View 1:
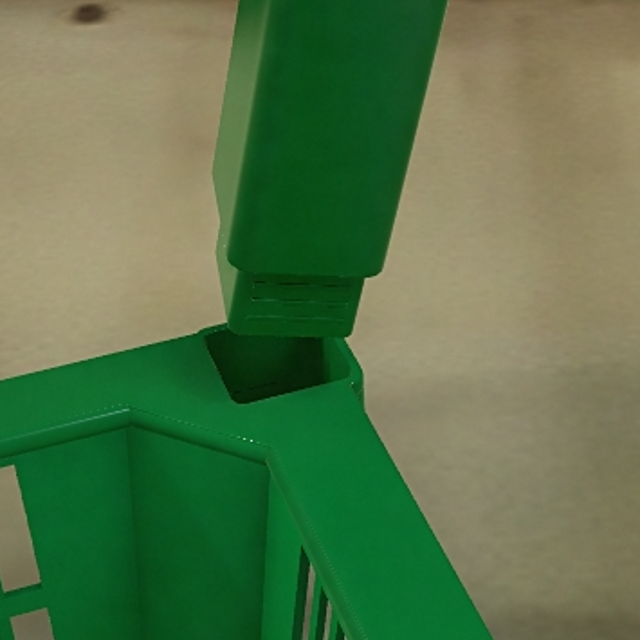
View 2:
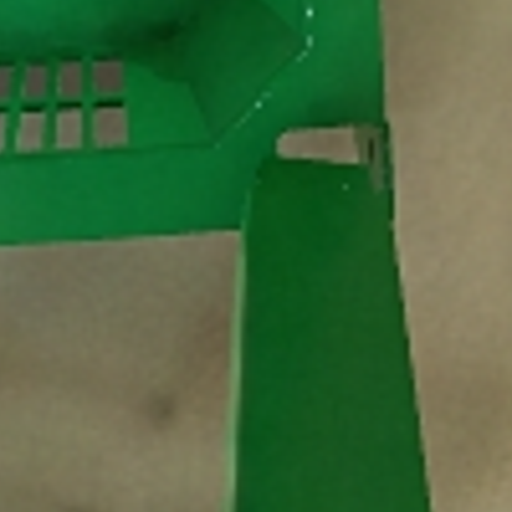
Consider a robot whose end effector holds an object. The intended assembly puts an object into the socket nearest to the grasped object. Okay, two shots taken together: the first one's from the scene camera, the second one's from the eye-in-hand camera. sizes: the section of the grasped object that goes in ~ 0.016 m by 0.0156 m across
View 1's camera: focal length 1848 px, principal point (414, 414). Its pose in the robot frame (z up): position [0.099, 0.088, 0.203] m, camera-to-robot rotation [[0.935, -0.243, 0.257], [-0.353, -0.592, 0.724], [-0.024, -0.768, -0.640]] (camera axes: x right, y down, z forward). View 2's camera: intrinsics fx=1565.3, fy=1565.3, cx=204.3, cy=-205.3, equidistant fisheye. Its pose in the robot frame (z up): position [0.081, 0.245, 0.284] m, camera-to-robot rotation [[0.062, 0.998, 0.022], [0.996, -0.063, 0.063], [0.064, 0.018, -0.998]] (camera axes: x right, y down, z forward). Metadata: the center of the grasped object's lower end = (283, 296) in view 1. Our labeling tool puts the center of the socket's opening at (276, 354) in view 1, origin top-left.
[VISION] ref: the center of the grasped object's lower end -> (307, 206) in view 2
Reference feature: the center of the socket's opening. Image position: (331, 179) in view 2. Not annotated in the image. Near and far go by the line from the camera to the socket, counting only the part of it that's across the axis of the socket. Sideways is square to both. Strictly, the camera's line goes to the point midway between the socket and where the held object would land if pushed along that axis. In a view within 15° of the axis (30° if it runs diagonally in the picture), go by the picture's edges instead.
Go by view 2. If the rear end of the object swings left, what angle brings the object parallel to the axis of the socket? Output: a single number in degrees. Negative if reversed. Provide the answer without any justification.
-10.7

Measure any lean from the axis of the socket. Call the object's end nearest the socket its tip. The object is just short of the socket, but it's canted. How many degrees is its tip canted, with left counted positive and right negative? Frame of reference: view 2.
-10.7°

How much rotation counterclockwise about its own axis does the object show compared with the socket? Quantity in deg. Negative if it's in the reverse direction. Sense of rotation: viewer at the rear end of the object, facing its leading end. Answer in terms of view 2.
-9.8

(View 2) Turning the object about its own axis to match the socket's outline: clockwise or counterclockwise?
counterclockwise

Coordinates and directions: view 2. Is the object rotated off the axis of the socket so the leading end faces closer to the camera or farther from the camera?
closer

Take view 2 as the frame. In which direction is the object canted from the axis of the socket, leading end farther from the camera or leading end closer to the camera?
closer
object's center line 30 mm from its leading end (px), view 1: (324, 94)
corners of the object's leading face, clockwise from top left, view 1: (214, 254), (335, 259), (354, 339), (228, 335)
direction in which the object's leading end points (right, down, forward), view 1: [-0.20, 0.72, 0.66]
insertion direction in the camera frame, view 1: [0.02, 0.77, 0.64]
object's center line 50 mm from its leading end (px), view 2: (314, 404)
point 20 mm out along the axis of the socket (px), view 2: (352, 215)
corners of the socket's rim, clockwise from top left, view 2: (276, 132), (381, 123), (386, 224), (282, 233)
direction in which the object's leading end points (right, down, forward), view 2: [0.04, -0.22, 0.97]
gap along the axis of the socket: 0.0130 m
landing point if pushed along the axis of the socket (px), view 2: (296, 183)
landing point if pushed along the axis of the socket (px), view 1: (290, 377)
